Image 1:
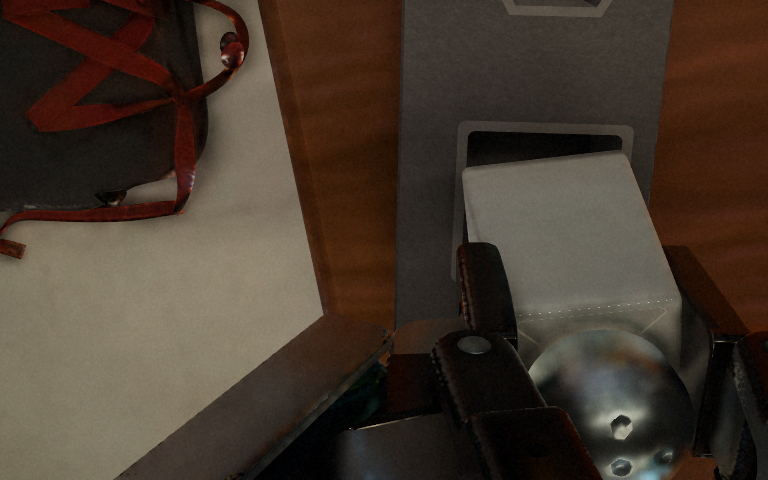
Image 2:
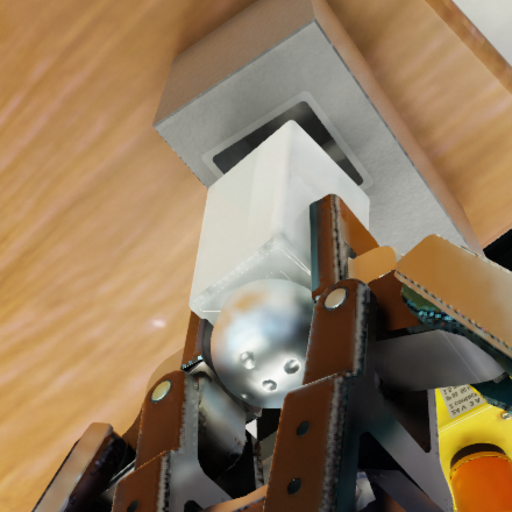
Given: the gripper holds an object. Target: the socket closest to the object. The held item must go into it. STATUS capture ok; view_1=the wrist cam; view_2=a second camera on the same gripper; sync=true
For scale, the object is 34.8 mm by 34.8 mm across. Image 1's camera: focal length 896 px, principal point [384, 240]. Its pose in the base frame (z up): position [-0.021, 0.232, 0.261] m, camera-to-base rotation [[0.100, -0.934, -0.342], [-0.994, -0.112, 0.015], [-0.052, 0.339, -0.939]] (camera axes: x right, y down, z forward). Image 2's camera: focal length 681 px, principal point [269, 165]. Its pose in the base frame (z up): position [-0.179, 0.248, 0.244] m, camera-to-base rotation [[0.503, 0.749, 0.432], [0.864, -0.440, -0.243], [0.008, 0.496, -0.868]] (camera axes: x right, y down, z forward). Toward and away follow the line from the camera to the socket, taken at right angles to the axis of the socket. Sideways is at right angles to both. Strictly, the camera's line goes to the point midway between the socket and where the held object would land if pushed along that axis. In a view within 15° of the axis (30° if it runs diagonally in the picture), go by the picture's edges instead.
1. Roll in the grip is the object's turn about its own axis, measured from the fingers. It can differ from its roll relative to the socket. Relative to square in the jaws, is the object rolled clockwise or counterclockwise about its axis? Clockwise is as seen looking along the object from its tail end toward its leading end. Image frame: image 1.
Counterclockwise
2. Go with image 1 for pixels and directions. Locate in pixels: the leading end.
[546, 229]
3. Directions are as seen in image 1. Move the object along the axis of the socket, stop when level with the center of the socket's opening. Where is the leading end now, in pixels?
[539, 209]
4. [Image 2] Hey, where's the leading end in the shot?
[288, 193]
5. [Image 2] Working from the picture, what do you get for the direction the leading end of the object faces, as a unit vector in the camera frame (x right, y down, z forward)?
[0.07, -0.43, 0.90]
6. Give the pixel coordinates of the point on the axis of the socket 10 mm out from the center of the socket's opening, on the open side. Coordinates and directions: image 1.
[544, 219]
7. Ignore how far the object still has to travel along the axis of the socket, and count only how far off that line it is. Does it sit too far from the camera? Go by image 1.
Yes.
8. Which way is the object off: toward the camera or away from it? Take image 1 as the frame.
Away from the camera, 0.7 mm.
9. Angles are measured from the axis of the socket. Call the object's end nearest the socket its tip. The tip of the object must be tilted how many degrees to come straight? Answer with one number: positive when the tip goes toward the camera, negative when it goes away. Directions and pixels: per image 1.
-6°
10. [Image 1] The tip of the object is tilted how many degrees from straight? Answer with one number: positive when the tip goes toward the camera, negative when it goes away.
+6°
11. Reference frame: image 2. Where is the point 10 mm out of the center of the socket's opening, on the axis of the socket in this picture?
[289, 186]
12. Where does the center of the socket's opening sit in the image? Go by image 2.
[288, 170]
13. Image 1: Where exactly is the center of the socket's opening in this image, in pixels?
[539, 206]
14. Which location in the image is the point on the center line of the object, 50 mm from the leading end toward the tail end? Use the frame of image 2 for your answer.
[277, 294]
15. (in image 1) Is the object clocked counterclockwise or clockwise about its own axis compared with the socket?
Counterclockwise
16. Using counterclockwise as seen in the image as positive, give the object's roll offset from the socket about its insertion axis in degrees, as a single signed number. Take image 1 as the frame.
9
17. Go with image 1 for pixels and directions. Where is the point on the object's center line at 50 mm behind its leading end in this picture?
[585, 355]
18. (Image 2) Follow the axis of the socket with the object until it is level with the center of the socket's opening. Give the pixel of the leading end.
[287, 168]
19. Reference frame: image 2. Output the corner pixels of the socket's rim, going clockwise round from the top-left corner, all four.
[210, 158], [304, 99], [365, 182], [274, 234]
